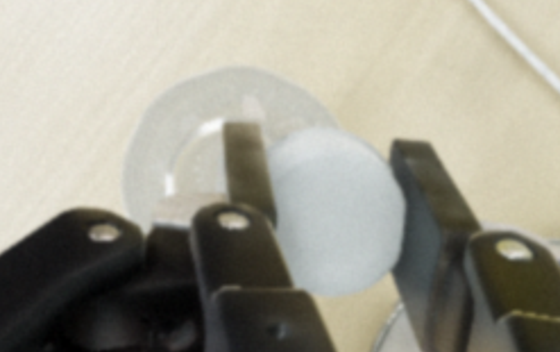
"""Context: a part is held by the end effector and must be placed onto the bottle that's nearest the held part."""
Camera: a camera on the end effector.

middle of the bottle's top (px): [232, 187]
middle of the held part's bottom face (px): [321, 203]
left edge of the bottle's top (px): [174, 186]
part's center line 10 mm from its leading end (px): [330, 219]
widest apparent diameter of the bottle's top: 119 px
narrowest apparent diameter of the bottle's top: 114 px
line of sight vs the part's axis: 18.6 deg
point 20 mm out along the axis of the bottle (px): [229, 189]

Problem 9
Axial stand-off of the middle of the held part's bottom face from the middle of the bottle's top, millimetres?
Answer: Unclear when looking along the axis: roughly 6 to 26 mm. A side view would settle it.
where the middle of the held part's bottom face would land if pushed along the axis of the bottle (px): [313, 198]

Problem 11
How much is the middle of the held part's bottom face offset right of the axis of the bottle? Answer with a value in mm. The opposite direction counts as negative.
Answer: 17

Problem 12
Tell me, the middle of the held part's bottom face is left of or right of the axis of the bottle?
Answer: right

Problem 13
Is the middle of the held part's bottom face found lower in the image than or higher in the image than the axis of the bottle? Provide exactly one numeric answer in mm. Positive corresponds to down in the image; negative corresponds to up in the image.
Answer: 2

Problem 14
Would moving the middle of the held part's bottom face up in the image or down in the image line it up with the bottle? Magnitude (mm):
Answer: up, 2 mm

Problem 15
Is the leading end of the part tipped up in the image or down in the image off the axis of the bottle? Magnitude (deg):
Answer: up, 14.3 deg

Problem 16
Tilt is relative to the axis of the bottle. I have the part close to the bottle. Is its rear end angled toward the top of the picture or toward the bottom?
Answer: Bottom
